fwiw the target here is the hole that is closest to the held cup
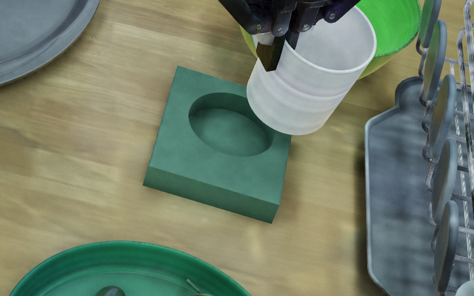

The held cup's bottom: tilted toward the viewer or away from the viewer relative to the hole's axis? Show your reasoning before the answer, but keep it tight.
Bottom at (287, 100)
50 mm back along its center line: (310, 59)
If it were straight, that would be at (307, 50)
The difference has a component of 6.5 px toward the viewer
At about 0.87 px/mm, that's 6.5 / 0.87 = 7.5 mm
Its back end leans asin(7.5 / 50) = 9° that way, so its bottom points away from the viewer
=> Away
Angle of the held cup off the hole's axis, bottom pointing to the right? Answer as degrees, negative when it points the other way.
-5
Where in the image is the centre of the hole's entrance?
(232, 123)
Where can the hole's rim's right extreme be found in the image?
(274, 140)
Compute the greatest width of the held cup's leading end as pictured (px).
87
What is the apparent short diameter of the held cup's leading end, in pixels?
64
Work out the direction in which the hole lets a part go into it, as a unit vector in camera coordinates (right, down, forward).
[-0.26, 0.69, 0.68]
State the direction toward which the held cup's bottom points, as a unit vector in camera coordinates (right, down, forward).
[-0.30, 0.55, 0.78]
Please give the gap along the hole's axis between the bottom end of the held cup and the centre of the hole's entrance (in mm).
35.9
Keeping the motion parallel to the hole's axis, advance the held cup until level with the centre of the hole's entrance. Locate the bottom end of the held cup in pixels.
(273, 134)
